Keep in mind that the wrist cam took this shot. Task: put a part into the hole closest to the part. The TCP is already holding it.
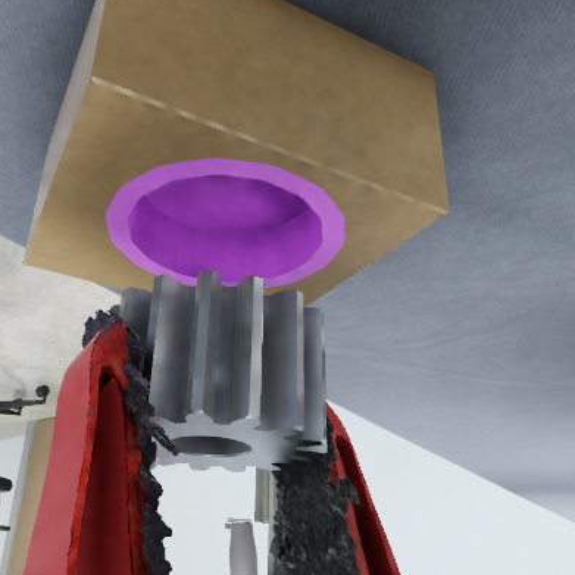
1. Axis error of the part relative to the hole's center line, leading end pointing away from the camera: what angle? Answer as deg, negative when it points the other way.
1
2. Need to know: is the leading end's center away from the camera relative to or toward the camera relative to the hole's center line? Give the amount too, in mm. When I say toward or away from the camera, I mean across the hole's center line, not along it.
toward, 7.1 mm
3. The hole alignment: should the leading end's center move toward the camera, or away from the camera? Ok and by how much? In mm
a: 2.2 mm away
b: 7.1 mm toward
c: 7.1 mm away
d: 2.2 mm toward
c
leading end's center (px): [217, 323]
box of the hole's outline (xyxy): [128, 175, 322, 281]
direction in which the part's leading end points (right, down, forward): [0.06, -0.90, 0.43]
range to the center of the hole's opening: 13.9 cm
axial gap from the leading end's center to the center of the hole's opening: 24.9 mm
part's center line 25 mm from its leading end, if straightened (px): [208, 448]
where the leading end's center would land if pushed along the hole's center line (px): [224, 218]
